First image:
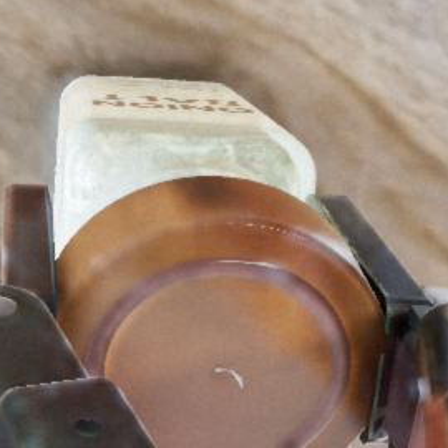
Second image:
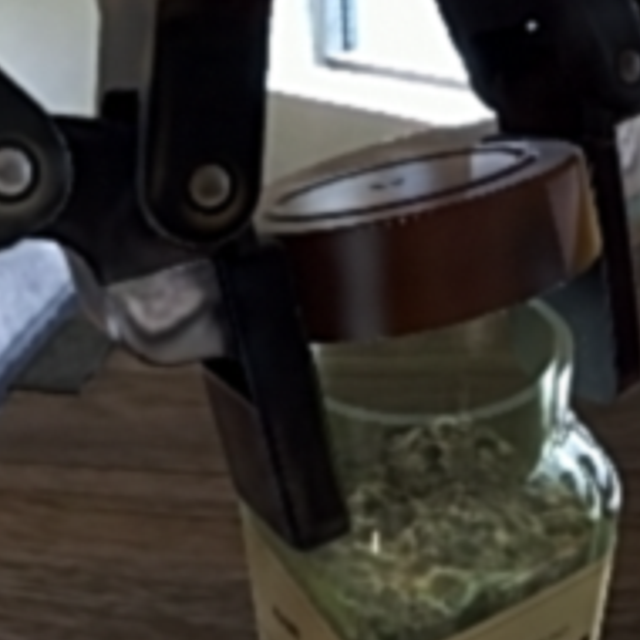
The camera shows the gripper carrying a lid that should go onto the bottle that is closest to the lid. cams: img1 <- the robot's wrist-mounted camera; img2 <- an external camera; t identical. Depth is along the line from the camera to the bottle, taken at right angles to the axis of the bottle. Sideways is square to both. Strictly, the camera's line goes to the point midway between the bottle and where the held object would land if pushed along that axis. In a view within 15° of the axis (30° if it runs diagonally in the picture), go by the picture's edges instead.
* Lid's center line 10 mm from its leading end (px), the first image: (213, 362)
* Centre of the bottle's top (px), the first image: (195, 295)
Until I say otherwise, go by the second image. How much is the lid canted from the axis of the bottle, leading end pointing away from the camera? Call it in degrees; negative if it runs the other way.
-10
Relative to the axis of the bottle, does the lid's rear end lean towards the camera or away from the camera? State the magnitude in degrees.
Away, 10°
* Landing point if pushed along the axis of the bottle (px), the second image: (419, 336)
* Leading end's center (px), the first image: (201, 319)
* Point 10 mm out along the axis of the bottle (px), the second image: (421, 268)
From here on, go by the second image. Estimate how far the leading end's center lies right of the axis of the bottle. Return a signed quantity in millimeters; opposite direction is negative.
-0.3
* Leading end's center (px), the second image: (419, 276)
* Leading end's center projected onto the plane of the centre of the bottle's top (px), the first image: (194, 300)
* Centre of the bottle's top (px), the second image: (421, 339)
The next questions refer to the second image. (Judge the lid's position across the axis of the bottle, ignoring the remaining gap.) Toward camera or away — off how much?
0.6 mm away from the camera.
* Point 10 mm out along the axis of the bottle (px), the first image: (203, 318)
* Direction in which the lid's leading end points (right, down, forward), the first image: [0.01, -0.39, 0.92]
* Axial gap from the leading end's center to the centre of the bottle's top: 8.6 mm
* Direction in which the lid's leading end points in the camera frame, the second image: [0.22, 0.97, 0.12]
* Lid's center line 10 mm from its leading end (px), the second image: (402, 198)
